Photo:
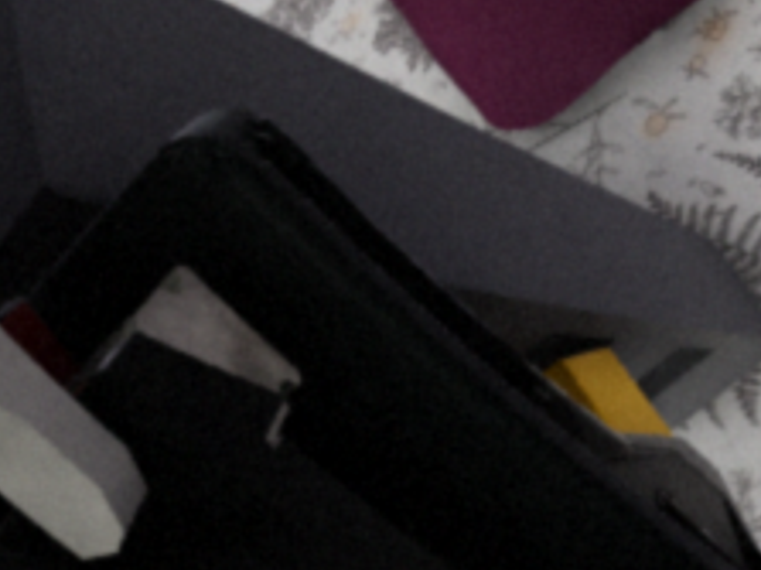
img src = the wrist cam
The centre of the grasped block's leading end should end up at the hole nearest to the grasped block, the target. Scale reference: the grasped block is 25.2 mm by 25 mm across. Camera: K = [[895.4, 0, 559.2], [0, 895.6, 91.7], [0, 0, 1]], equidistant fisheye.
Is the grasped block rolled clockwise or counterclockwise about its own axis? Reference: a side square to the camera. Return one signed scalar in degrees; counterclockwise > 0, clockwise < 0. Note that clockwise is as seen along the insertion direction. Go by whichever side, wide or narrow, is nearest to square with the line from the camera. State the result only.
+23
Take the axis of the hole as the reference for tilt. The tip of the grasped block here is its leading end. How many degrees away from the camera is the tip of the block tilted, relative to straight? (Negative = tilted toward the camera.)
-8°
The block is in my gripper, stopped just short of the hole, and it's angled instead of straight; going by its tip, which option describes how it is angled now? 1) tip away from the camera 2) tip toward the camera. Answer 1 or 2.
2
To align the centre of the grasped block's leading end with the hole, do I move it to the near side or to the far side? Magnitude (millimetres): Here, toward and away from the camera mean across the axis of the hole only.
Hard to tell from this view: somewhere between 1.0 mm to the far side and 11.0 mm to the far side. I'd look again from closer, or from another side.
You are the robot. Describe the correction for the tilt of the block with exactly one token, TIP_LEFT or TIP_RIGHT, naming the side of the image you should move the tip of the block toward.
TIP_RIGHT
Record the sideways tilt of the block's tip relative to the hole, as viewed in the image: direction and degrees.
Left, 3°
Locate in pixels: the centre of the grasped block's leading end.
(535,390)
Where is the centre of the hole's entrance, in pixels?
(529,381)
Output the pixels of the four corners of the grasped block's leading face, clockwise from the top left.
(455,437), (560,357), (608,345), (514,416)
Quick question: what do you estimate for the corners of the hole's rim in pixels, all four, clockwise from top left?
(434,424), (550,332), (616,339), (513,420)
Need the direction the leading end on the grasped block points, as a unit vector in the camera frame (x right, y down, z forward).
[-0.57, -0.73, 0.37]
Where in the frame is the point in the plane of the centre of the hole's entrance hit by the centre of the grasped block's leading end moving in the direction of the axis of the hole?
(524,373)
